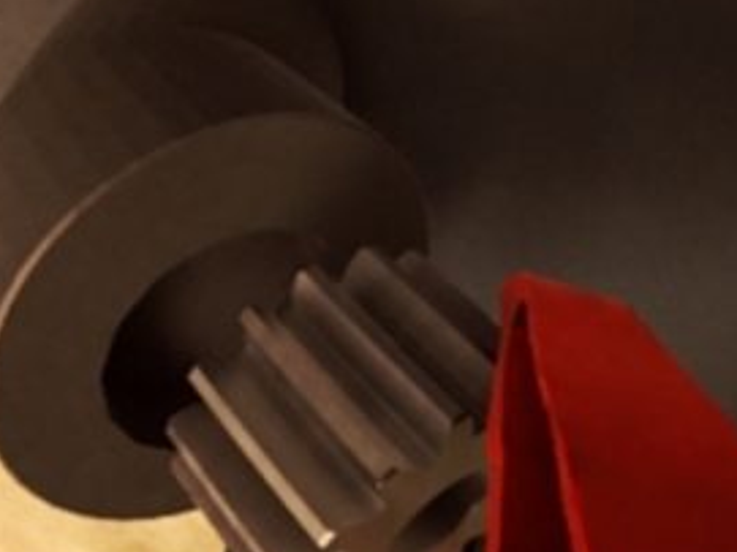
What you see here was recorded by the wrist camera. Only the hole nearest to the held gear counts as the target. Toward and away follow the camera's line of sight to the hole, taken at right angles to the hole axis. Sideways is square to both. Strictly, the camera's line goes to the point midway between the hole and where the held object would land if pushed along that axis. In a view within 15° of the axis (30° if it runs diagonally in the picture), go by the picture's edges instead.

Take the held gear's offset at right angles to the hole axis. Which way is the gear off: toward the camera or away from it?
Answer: Toward the camera, 11.4 mm.
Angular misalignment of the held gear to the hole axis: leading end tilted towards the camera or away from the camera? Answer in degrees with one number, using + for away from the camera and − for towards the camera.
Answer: -4
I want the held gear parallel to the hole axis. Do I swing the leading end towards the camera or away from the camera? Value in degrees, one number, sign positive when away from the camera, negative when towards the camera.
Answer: 4
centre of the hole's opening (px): (232, 348)
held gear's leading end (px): (311, 379)
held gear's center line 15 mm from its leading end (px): (385, 459)
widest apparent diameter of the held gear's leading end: 327 px
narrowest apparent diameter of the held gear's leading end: 167 px
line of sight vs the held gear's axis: 60 deg
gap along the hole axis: 21.2 mm
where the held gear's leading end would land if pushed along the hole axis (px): (229, 285)
